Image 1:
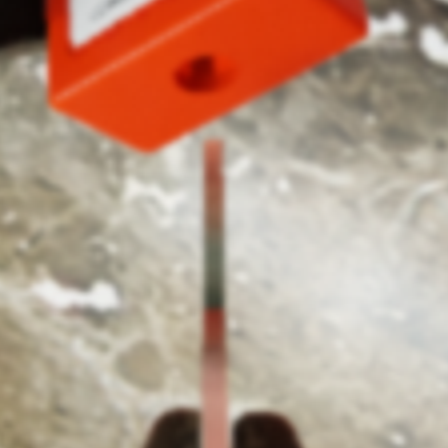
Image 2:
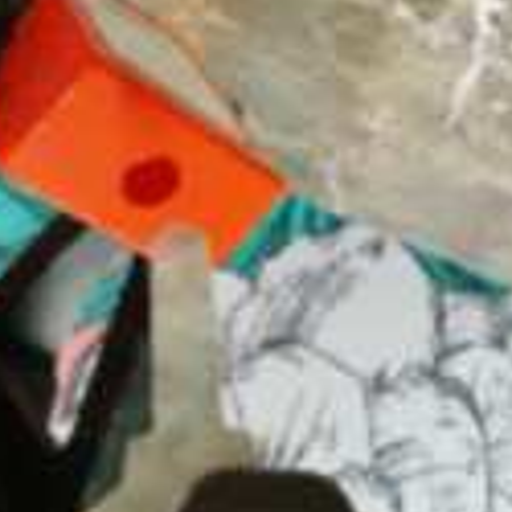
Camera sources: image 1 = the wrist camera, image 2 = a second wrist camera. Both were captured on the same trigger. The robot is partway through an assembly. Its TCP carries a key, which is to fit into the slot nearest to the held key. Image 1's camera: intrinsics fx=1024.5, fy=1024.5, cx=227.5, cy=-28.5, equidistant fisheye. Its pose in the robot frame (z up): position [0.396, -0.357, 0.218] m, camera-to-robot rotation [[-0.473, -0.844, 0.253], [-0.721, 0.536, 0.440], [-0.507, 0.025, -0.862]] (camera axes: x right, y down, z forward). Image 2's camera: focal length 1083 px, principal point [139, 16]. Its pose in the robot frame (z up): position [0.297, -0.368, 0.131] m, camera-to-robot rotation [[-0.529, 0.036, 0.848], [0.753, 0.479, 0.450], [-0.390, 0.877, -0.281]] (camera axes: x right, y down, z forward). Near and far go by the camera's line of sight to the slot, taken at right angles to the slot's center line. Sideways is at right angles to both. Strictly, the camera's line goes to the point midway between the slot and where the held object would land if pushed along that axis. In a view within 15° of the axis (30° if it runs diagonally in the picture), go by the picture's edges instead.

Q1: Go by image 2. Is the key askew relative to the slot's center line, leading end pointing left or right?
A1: Right
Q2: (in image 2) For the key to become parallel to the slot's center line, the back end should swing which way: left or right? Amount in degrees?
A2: 18° right
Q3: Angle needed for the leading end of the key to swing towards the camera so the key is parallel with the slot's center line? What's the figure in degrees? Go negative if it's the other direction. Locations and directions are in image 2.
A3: -1
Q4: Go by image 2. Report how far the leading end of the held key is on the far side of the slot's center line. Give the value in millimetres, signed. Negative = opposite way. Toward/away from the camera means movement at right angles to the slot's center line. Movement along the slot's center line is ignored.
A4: +0.3
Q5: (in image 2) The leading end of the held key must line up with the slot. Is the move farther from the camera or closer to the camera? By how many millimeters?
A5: 0.3 mm closer
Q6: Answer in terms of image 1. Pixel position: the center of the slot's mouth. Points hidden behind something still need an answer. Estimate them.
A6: [206, 74]
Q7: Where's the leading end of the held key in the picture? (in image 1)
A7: [213, 146]
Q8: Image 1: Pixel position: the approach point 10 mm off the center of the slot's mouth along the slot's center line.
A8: [214, 142]
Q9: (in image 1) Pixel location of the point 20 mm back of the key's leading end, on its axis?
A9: [214, 272]
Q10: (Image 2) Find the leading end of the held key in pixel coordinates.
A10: [178, 228]
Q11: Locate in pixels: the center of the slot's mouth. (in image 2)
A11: [150, 181]
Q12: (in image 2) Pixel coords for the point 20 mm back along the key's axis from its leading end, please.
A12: [185, 362]
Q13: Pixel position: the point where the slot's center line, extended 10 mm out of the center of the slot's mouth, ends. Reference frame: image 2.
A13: [174, 227]
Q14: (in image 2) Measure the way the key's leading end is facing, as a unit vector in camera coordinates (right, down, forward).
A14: [-0.01, -0.57, 0.82]
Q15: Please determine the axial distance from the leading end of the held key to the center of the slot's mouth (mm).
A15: 10.3
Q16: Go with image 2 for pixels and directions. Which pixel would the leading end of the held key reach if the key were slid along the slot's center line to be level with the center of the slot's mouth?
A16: [153, 181]
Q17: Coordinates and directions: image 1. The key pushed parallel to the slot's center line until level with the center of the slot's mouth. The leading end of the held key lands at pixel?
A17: [205, 76]
